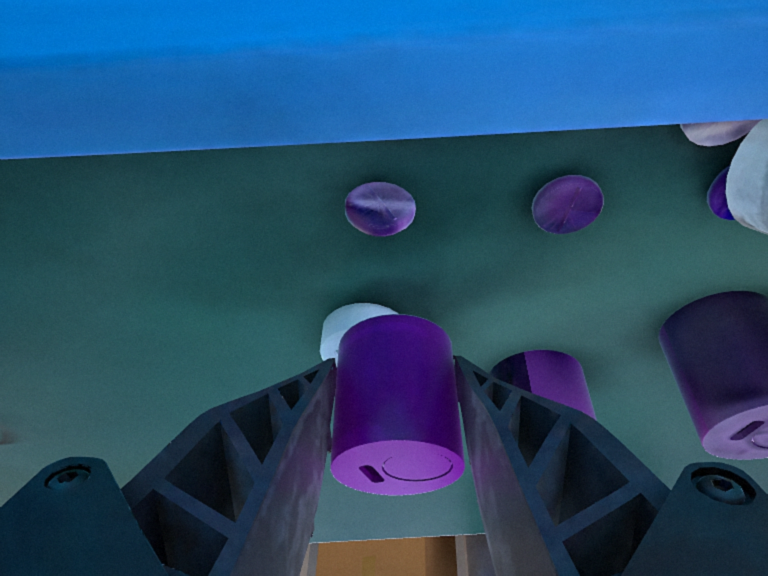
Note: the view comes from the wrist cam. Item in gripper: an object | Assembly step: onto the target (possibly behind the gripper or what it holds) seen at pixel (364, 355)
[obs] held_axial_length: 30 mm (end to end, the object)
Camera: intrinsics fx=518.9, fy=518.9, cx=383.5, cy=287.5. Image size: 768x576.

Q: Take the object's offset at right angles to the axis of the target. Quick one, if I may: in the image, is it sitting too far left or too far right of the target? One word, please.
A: right

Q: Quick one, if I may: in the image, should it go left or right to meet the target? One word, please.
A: left

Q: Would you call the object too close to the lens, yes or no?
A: Yes
